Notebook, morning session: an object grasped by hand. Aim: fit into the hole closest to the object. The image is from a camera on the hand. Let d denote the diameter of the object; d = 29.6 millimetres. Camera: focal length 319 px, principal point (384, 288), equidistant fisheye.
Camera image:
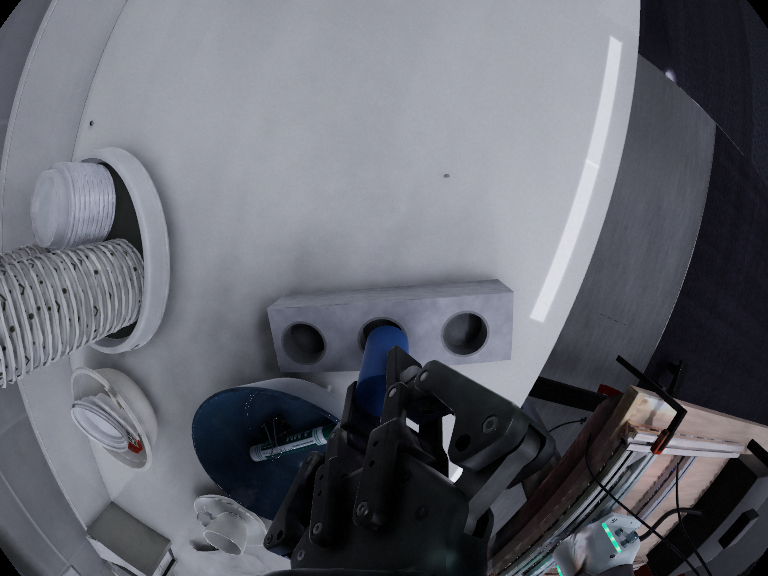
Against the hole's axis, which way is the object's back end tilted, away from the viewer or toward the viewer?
away

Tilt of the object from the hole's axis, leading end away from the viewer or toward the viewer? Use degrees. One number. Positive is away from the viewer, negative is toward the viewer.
-4.8

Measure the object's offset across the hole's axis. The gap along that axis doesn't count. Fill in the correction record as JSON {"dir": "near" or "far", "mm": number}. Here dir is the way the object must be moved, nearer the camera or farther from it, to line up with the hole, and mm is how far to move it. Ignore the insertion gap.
{"dir": "near", "mm": 2}

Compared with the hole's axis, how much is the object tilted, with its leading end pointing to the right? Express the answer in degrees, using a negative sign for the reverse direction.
-1.2
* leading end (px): (387, 344)
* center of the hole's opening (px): (382, 340)
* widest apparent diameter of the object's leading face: 42 px
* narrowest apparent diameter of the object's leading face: 36 px
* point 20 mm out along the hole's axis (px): (380, 352)
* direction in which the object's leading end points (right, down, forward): [0.06, -0.32, 0.95]
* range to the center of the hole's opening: 22.6 cm
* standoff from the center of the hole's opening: 1 mm
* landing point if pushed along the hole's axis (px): (387, 343)
